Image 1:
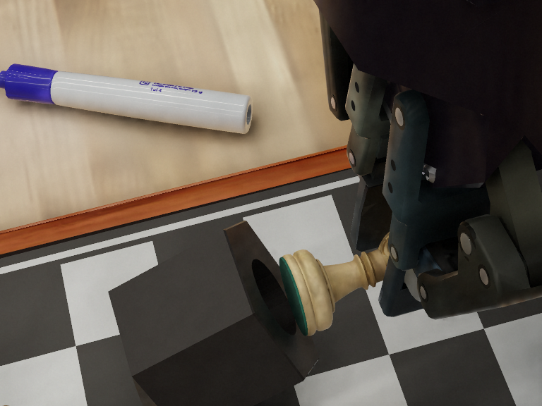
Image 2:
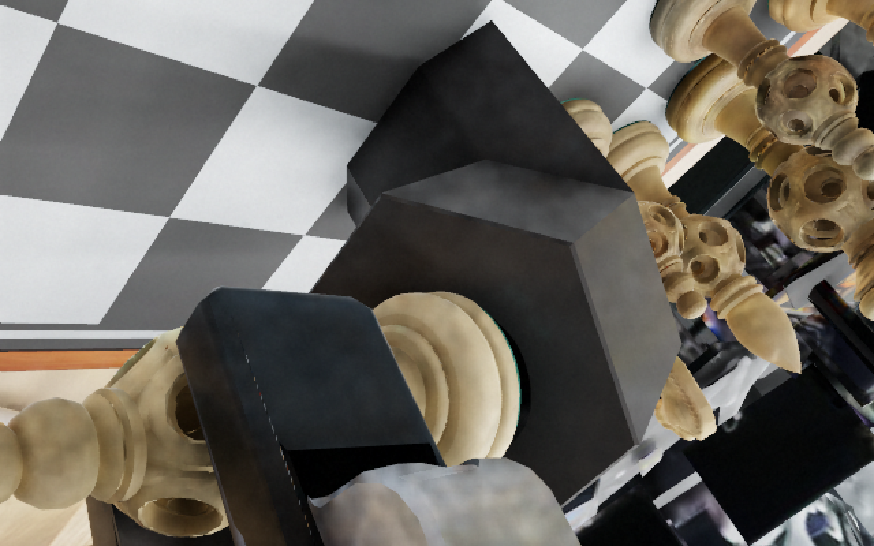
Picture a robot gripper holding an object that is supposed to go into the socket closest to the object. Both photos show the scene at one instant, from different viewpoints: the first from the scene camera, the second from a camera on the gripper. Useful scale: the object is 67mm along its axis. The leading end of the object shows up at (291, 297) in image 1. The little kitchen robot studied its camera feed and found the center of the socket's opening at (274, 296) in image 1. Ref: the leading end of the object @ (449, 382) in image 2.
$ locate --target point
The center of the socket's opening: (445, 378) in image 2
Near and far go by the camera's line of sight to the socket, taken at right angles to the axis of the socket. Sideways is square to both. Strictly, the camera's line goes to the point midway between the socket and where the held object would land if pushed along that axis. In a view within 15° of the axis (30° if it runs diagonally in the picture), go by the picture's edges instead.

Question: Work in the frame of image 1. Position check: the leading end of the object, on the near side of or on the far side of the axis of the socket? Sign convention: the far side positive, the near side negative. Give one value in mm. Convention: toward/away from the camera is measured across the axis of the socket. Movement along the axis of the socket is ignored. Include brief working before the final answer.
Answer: Image 1: leading end at (291, 297), socket at (274, 296)
Image 2: leading end at (449, 382), socket at (445, 378)
Let g be the gap along the axis, d the offset away from image 1's camera, and s the offset downward in image 1
s ≈ 3.0 mm
In image 1 it looks 4.8 mm out along the axis: 0.97 g + 0.25 d = 4.8
In image 2 it looks 0.9 mm across the axis (down is positive): -0.86 d - 0.51 s = 0.9
Solving: g = 5.7 mm, d = -2.8 mm
Final answer: -2.8
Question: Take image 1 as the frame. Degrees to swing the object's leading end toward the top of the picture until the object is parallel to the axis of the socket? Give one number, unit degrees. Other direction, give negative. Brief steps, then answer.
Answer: Leading end at (291, 297)
30 mm back along its center line: (376, 268)
If it were straight, that would be at (371, 256)
The difference has a component of 13.1 px toward the bottom of the picture
At about 3.07 px/mm, that's 13.1 / 3.07 = 4.3 mm
Its tail end leans asin(4.3 / 30) = 8° that way, so its leading end points toward the top of the picture
Final answer: -8
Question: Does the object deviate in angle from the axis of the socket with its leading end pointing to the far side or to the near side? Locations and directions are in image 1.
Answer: near side
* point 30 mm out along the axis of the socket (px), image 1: (353, 255)
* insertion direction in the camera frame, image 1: [-0.86, 0.46, 0.21]
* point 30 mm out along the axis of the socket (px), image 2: (345, 468)
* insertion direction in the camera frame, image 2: [0.43, -0.25, 0.87]
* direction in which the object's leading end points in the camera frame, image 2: [0.67, 0.00, 0.74]
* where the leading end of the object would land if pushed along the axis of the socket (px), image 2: (464, 369)
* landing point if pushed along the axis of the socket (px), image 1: (276, 305)
